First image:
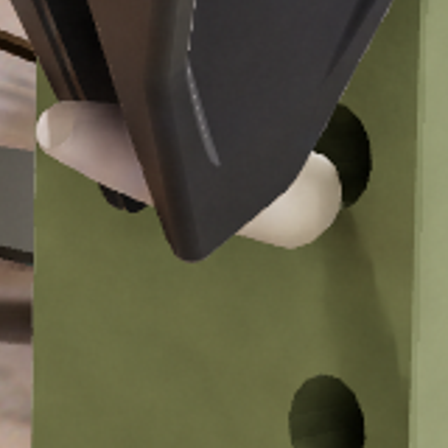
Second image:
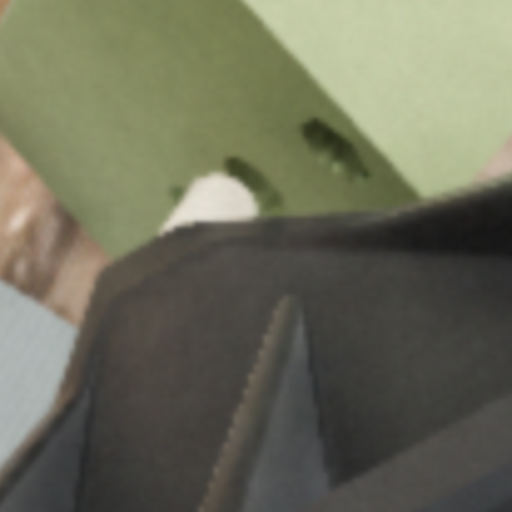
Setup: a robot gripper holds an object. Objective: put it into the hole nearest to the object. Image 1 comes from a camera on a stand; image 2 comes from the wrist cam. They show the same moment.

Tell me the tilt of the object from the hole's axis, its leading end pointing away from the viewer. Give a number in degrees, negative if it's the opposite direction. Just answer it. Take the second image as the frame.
+19

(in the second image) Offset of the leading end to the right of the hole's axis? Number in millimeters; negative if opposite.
-1.5

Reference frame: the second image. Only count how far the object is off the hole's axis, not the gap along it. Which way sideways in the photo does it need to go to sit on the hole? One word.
right

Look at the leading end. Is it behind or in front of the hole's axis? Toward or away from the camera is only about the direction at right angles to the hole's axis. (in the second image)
behind

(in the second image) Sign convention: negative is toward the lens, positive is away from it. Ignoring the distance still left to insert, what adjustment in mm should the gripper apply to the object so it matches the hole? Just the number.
-3.8
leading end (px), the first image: [311, 203]
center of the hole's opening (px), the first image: [332, 156]
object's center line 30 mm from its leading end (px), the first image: [89, 134]
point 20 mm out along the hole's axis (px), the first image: [154, 188]
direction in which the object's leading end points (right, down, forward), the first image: [0.53, 0.19, 0.82]
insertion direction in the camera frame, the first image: [0.68, -0.13, 0.72]
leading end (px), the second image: [230, 193]
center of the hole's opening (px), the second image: [254, 186]
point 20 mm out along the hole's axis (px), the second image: [134, 308]
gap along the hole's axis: 1.4 mm
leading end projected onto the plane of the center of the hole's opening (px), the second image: [238, 185]
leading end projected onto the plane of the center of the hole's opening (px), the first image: [323, 200]
